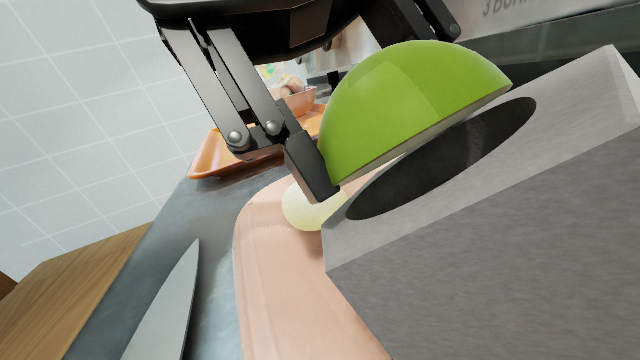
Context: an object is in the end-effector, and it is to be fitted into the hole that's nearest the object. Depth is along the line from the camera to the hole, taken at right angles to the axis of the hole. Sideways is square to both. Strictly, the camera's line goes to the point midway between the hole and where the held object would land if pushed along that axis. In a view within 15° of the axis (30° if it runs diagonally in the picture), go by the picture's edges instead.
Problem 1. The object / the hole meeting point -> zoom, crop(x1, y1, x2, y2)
crop(270, 0, 630, 360)
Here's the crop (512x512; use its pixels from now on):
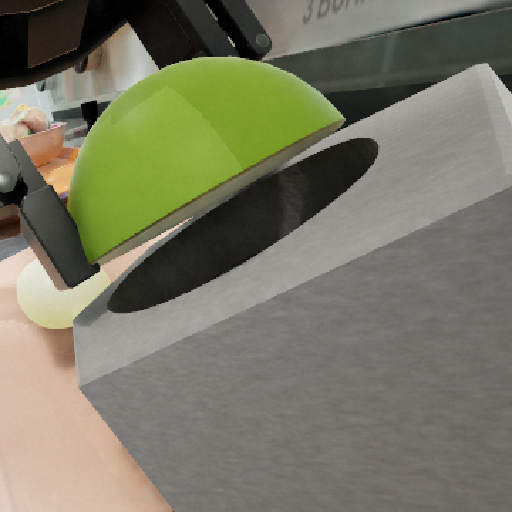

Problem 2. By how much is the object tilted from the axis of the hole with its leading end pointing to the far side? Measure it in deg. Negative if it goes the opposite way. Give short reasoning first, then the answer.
Leading end at (190, 214)
20 mm back along its center line: (144, 139)
If it were straight, that would be at (134, 142)
The difference has a component of 2.3 px to the far side
At about 0.72 px/mm, that's 2.3 / 0.72 = 3.2 mm
Its tail end leans asin(3.2 / 20) = 9° that way, so its leading end points to the near side
So: -9

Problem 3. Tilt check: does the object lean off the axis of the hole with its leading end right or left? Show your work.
Leading end at (190, 214)
20 mm back along its center line: (144, 139)
If it were straight, that would be at (134, 142)
The difference has a component of 10.4 px right
At about 4.86 px/mm, that's 10.4 / 4.86 = 2.1 mm
Its tail end leans asin(2.1 / 20) = 6° that way, so its leading end points left
So: left

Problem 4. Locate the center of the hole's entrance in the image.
(209, 233)

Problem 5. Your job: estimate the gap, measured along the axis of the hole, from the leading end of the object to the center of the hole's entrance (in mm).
5.9 mm

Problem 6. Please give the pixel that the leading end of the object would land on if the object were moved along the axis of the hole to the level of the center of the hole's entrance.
(206, 235)

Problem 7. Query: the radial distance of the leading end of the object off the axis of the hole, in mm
0.7 mm
